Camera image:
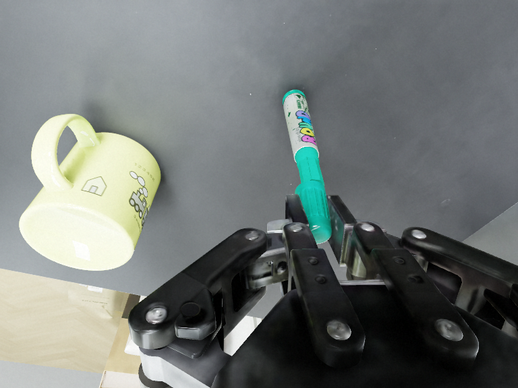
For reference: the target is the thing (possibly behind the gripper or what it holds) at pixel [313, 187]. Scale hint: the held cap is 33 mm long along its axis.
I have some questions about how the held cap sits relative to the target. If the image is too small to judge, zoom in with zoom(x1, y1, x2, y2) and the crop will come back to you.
zoom(240, 140, 350, 250)
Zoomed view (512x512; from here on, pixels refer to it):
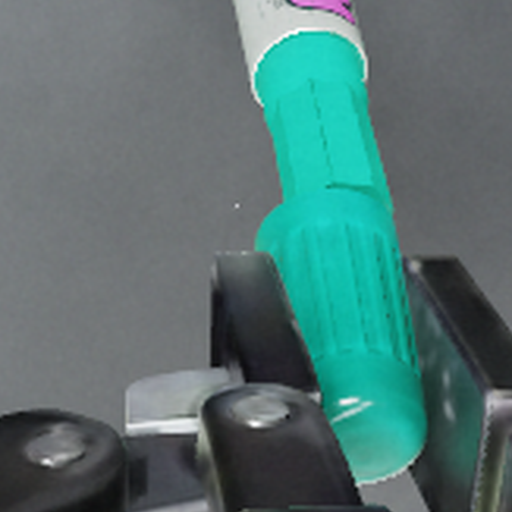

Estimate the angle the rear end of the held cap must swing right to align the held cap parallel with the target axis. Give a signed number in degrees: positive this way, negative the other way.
1

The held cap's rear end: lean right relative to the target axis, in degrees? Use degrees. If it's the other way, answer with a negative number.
-1

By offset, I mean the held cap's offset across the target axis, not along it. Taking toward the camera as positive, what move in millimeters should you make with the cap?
-1.6 mm

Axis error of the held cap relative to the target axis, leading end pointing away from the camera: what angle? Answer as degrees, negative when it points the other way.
-1

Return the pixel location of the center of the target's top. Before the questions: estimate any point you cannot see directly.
(341, 221)

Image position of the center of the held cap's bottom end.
(323, 240)

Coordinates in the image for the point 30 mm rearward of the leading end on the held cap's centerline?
(355, 431)

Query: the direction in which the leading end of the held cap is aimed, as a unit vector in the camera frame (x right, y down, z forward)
[0.01, -0.69, 0.73]

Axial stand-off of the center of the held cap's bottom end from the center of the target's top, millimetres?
4.5 mm

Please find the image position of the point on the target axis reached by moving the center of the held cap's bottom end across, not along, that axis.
(347, 245)

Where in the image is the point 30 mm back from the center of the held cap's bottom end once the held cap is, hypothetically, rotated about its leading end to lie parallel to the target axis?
(362, 428)

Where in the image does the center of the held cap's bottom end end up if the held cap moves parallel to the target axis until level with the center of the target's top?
(318, 216)
